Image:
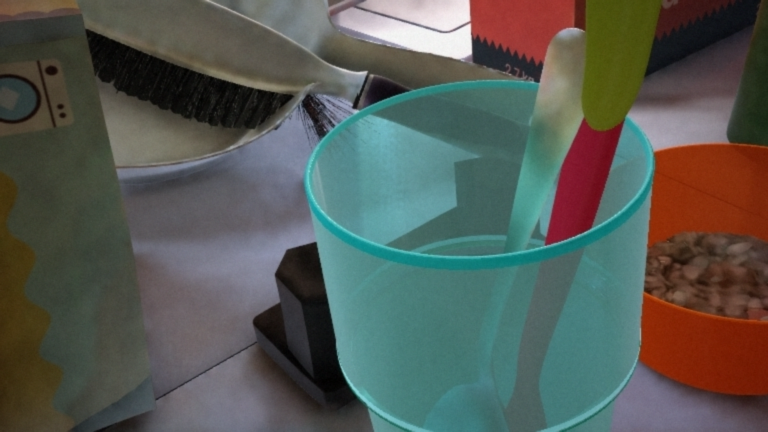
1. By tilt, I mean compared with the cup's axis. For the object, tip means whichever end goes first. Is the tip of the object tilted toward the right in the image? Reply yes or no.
no
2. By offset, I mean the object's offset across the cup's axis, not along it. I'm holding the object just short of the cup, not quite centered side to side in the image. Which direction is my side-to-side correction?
Leftward.
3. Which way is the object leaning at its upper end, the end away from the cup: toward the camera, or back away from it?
Back away from it
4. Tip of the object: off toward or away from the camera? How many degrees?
Toward, 9°
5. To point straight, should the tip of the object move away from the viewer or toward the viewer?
away
